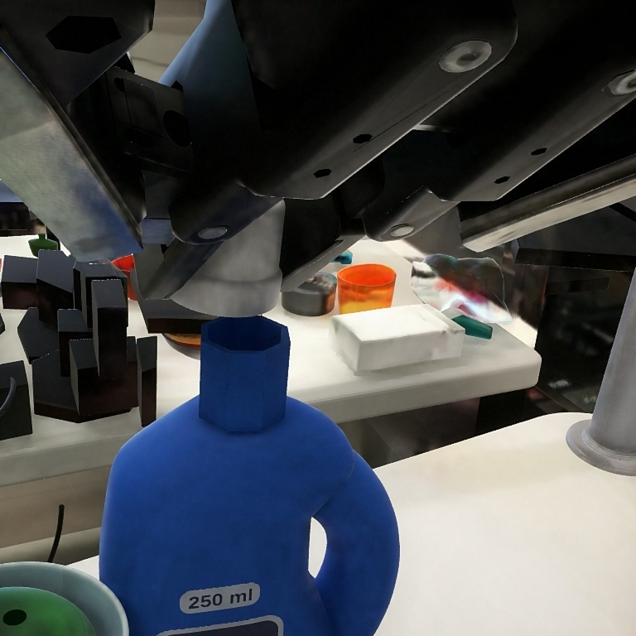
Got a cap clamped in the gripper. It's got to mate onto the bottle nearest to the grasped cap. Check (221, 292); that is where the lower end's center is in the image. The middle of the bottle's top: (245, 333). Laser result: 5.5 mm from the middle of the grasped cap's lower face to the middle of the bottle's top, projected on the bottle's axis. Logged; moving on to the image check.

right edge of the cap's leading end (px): (277, 300)
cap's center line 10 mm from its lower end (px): (227, 250)
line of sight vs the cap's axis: 67°
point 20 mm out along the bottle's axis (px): (250, 245)
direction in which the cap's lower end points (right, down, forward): [-0.18, 0.90, 0.40]
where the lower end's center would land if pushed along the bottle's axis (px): (220, 315)
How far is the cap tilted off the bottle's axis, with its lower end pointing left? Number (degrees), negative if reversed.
5
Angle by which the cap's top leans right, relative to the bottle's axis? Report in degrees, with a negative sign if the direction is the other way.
5
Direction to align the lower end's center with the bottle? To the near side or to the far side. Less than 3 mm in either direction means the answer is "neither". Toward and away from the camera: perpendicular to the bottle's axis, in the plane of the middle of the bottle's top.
near side
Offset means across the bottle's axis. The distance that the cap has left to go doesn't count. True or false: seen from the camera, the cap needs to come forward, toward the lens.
True
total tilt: 5°
